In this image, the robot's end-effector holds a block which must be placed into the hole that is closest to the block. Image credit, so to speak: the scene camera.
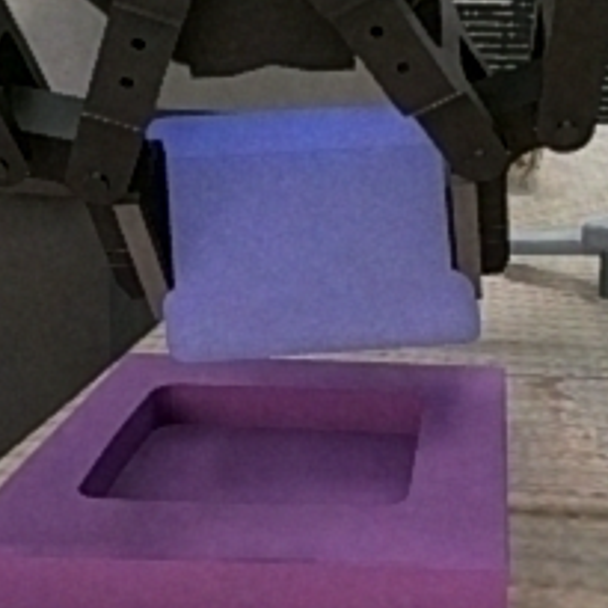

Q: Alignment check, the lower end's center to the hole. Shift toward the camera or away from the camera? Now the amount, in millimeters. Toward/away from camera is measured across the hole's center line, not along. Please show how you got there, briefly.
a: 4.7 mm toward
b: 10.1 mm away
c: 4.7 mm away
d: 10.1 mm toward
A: Lower end at (339, 352), hole at (267, 438)
Gap along the axis ≈ 18.4 mm
Pushed straight in, it lands at (338, 421)
Its miss has a component of 15.5 px away from the camera
Scale that way ≈ 1.53 px/mm
Offset = 15.5 / 1.53 = 10.1 mm
Final answer: d
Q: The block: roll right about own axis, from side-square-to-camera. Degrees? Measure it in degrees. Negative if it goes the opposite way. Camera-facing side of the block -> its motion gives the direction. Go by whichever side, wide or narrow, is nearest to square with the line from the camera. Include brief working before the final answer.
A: Across its lower end, its midline runs from (200, 361) to (477, 342)
Square to the camera, that would run from (196, 362) to (476, 343)
So it's rolled about 7° left
Final answer: -7
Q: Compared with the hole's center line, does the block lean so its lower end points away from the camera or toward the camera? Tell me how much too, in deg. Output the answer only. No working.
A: 19° toward
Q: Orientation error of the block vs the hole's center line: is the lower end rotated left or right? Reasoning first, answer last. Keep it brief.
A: Lower end at (339, 352)
50 mm back along its center line: (328, 155)
If it were straight, that would be at (342, 155)
The difference has a component of 12.1 px left
At about 4.11 px/mm, that's 12.1 / 4.11 = 2.9 mm
Its tail end leans asin(2.9 / 50) = 3° that way, so its lower end points right
Final answer: right
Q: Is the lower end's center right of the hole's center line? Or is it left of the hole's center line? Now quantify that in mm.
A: 17.3 mm right
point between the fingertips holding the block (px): (322, 278)
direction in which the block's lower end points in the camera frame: [0.07, 1.00, -0.07]
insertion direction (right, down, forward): [-0.06, 0.97, 0.23]
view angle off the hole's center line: 67°
